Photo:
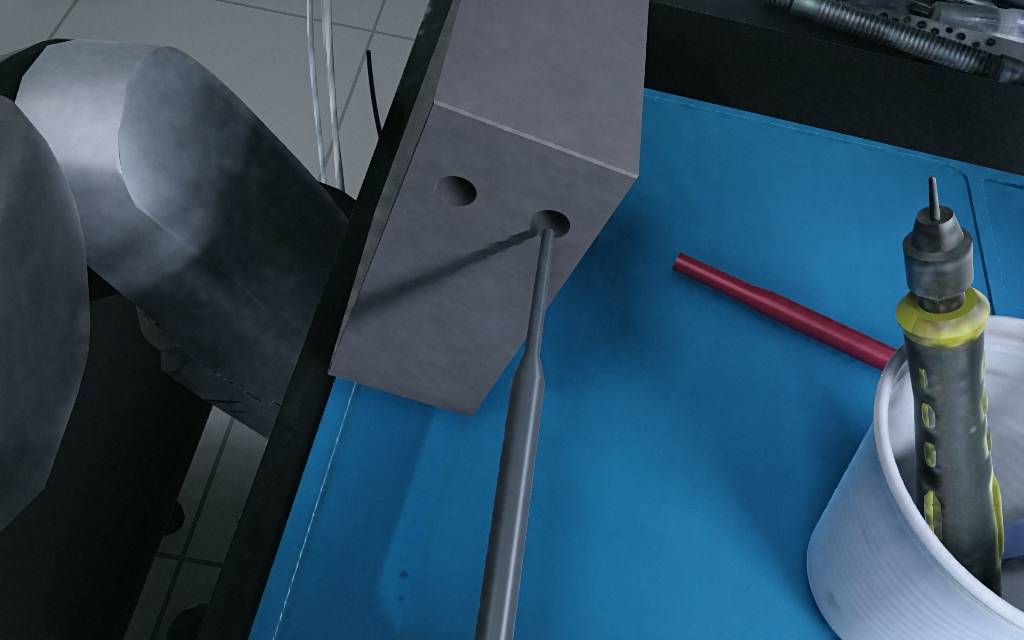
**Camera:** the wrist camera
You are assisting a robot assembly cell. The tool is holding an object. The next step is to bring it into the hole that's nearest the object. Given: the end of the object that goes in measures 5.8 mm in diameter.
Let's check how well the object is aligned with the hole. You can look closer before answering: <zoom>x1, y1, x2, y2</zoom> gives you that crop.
<zoom>460, 160, 630, 330</zoom>
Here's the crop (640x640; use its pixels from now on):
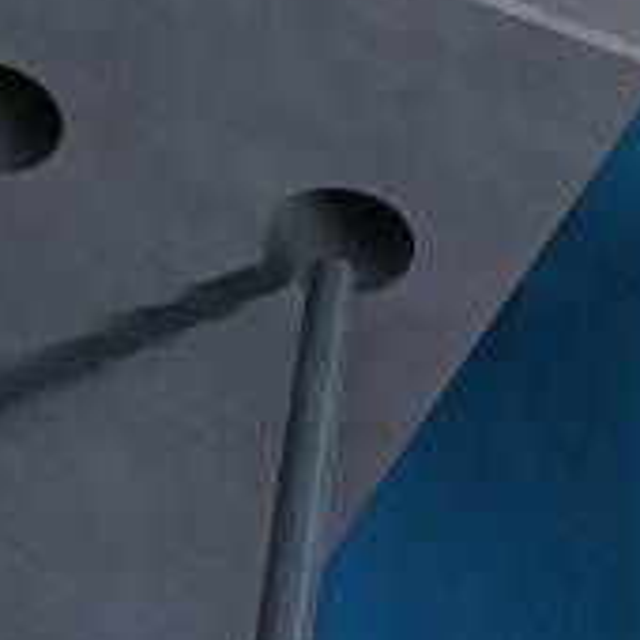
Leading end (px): [332, 272]
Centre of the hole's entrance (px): [338, 242]
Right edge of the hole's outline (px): [415, 252]
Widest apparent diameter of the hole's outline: 154 px
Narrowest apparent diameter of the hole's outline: 106 px
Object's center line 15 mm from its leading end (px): [300, 512]
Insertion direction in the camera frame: [0.12, -0.79, 0.60]
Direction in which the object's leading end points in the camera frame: [0.13, -0.83, 0.54]
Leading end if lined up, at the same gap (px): [334, 270]
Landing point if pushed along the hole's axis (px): [336, 245]
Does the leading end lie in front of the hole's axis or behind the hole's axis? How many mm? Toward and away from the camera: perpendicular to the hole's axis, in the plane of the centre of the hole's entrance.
Behind, 0.2 mm
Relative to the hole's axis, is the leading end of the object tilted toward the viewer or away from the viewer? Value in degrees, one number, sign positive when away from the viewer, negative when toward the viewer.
-4
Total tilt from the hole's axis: 4 degrees
